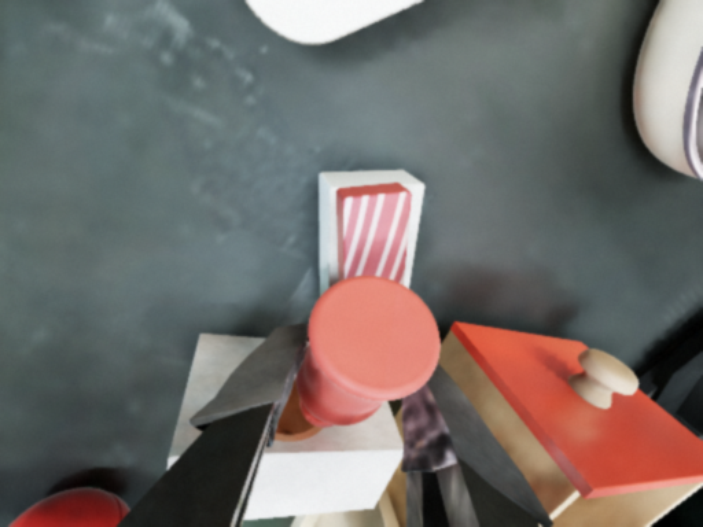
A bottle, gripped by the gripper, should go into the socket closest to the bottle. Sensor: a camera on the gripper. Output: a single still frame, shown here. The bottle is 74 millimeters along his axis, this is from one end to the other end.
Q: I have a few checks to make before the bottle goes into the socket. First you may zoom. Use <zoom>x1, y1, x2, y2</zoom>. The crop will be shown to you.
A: <zoom>30, 60, 420, 450</zoom>
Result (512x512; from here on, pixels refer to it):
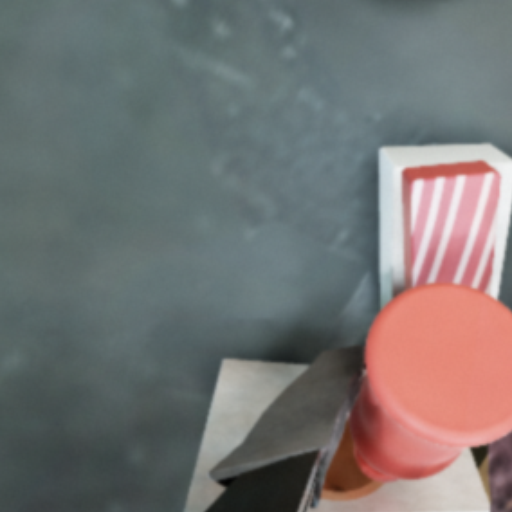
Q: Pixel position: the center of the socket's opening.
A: [338, 448]
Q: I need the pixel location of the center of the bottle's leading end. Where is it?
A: [386, 447]
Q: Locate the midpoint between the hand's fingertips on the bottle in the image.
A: [429, 361]
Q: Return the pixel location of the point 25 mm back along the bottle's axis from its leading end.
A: [402, 425]
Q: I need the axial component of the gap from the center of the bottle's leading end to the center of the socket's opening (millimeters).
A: 6
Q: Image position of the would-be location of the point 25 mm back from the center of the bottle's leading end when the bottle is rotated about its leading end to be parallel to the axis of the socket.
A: [408, 386]
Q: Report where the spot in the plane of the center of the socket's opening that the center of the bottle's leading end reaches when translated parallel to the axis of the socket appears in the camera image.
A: [381, 459]
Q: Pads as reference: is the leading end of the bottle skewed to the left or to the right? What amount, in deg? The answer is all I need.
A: 0°
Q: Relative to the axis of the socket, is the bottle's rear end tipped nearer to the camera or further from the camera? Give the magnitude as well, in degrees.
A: 28° nearer
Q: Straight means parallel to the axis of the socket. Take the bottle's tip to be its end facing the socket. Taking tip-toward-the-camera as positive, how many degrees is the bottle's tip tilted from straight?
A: -28 degrees
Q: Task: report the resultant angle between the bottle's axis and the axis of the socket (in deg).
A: 28
